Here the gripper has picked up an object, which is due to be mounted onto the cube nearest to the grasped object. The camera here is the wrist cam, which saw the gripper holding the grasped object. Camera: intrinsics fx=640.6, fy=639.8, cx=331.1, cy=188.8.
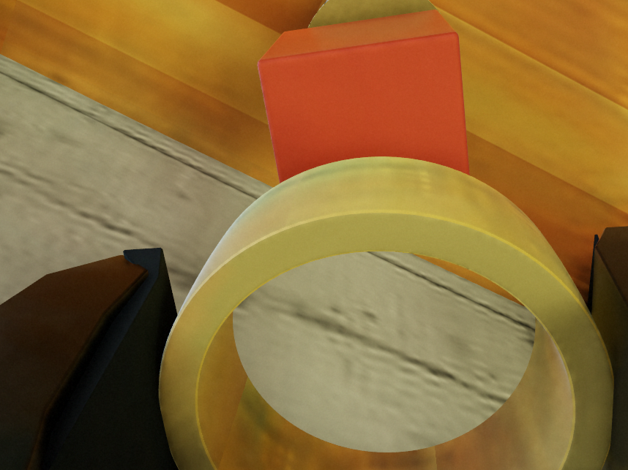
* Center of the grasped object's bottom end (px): (381, 331)
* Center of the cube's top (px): (368, 144)
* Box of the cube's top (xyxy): [254, 30, 474, 242]
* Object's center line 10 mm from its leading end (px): (381, 387)
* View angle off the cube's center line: 17°
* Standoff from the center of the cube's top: 31.3 mm
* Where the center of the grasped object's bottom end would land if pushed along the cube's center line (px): (378, 218)
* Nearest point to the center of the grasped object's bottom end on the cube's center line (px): (367, 230)
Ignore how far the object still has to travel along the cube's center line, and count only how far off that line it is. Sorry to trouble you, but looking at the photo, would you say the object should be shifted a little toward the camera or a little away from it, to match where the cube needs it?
toward
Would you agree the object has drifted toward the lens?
No
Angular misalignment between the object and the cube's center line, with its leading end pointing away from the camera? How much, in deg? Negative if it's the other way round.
1
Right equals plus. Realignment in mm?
-1.5 mm
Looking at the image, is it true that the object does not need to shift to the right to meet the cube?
Yes
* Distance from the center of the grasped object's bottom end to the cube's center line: 12.3 mm
